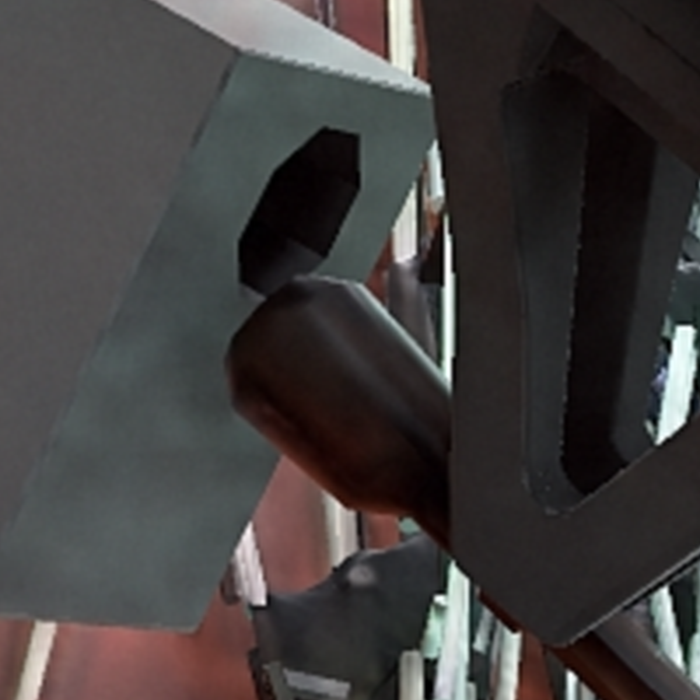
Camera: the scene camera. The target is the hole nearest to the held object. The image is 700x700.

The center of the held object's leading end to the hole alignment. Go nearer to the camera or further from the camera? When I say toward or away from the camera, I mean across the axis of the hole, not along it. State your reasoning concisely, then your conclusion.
Leading end at (268, 317), hole at (299, 215)
Gap along the axis ≈ 7.2 mm
Pushed straight in, it lands at (212, 285)
Its miss has a component of 40.2 px nearer to the camera
Scale that way ≈ 4.53 px/mm
Offset = 40.2 / 4.53 = 8.9 mm
Final answer: further
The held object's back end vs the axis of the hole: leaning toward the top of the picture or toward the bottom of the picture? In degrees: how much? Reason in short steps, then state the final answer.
Leading end at (268, 317)
50 mm back along its center line: (621, 667)
If it were straight, that would be at (671, 552)
The difference has a component of 125.6 px toward the bottom of the picture
At about 10.39 px/mm, that's 125.6 / 10.39 = 12.1 mm
Its back end leans asin(12.1 / 50) = 14° that way, so its leading end points toward the top of the picture
Final answer: 14 degrees down
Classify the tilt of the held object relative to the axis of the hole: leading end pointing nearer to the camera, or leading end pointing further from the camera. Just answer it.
nearer
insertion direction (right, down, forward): [-0.79, -0.43, 0.44]
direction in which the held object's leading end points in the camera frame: [-0.70, -0.67, 0.27]
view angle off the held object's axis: 75 degrees
